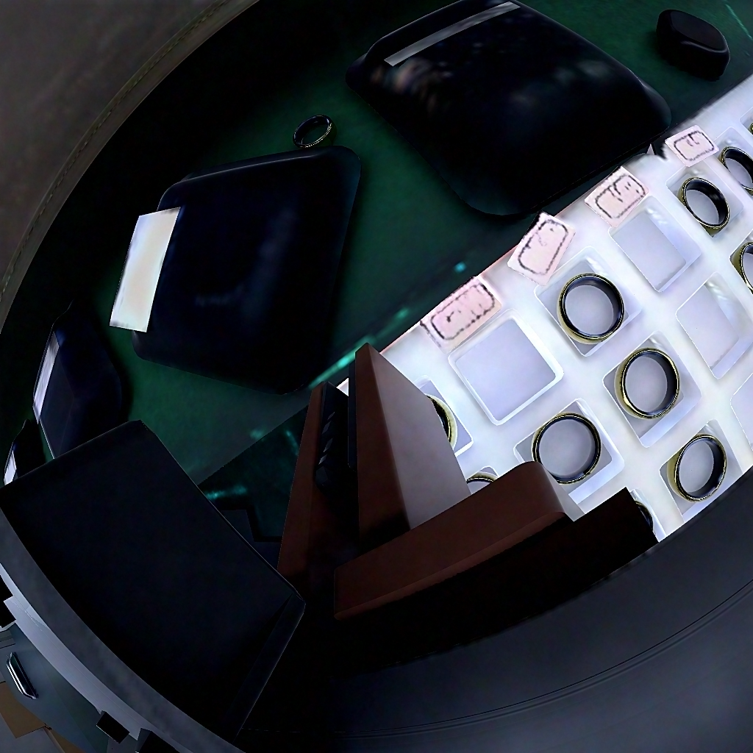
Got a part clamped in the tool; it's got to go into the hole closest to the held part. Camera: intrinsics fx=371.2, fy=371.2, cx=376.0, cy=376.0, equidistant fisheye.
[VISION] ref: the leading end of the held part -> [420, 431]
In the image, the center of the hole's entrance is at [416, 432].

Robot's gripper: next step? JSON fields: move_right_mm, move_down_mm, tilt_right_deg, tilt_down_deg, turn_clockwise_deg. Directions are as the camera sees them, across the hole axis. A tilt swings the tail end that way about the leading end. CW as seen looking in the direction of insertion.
{"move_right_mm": -3.1, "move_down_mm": 0.6, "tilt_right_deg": 7, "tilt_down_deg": 0, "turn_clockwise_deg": 0}
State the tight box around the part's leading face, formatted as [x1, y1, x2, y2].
[385, 393, 457, 469]
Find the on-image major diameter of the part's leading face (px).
76 px
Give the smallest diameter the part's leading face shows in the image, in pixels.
71 px
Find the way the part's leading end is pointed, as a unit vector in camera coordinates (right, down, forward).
[0.46, 0.07, 0.89]
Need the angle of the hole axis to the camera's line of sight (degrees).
14°
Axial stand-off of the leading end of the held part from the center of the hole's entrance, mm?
Hard to tell when looking along the axis: probably 0 to 13 mm. A side view would help.
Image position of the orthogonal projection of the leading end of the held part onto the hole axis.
[410, 433]
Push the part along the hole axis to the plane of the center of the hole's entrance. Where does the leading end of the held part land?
[425, 430]
